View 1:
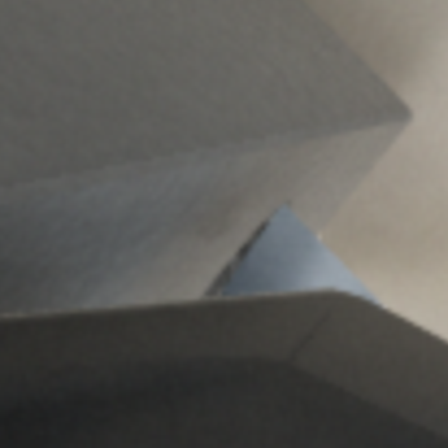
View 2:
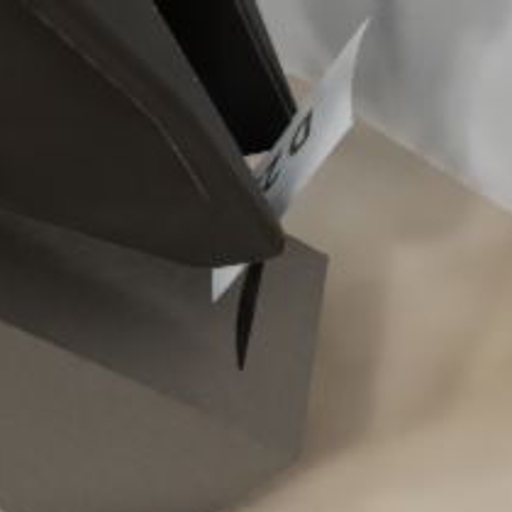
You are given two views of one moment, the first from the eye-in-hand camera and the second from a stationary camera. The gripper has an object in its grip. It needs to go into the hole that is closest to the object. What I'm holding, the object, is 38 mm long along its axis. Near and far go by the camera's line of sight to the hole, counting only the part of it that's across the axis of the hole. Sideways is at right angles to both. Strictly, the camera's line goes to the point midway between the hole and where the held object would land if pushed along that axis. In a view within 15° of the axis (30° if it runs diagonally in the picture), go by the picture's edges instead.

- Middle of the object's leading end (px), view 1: [200, 312]
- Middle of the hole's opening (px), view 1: [203, 303]
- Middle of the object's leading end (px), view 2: [216, 249]
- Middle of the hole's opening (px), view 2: [246, 308]
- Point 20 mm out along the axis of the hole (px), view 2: [332, 236]
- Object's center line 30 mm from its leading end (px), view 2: [323, 107]
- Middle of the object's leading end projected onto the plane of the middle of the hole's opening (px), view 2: [206, 258]
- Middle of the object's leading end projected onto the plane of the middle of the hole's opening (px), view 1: [172, 281]

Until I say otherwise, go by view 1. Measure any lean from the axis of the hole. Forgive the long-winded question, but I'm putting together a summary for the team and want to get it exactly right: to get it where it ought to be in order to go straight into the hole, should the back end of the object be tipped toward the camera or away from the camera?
Away

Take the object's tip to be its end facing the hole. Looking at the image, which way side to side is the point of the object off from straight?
Right

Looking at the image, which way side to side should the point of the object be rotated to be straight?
Left

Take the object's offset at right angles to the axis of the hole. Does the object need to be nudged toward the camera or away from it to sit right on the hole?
Away from it
